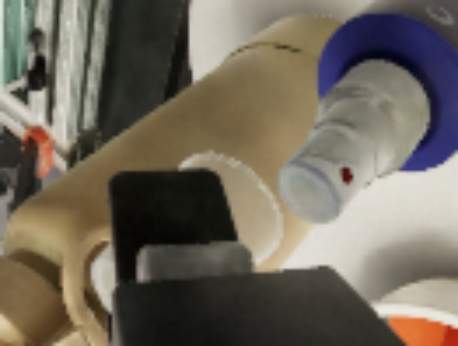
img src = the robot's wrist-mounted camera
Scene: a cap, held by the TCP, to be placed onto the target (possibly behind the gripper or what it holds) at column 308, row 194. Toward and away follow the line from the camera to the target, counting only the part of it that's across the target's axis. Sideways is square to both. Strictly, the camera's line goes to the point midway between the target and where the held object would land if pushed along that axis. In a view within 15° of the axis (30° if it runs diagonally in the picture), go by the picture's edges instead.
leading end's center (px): [228, 207]
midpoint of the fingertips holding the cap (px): [155, 228]
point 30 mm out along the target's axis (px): [236, 273]
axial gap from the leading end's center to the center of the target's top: 16.9 mm
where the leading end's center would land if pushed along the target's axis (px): [268, 168]
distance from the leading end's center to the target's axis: 11.3 mm
